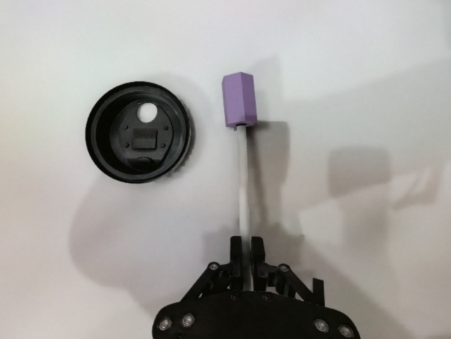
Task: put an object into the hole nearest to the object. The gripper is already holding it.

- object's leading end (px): (241, 127)
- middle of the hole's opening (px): (241, 124)

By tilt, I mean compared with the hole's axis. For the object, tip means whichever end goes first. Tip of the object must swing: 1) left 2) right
1

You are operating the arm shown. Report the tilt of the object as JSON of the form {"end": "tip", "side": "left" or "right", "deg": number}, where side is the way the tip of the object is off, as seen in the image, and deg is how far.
{"end": "tip", "side": "right", "deg": 4}
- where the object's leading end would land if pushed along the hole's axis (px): (241, 126)

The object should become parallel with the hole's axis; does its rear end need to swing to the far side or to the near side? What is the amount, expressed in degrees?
16° to the far side

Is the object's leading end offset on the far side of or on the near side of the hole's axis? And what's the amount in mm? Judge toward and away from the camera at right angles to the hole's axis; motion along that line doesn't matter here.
Hard to tell from this view: probably between 4 mm to the near side and 13 mm to the far side. A closer look or another angle would help.
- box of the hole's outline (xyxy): [235, 123, 247, 125]
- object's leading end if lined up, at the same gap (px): (241, 125)
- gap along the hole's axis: 1 mm
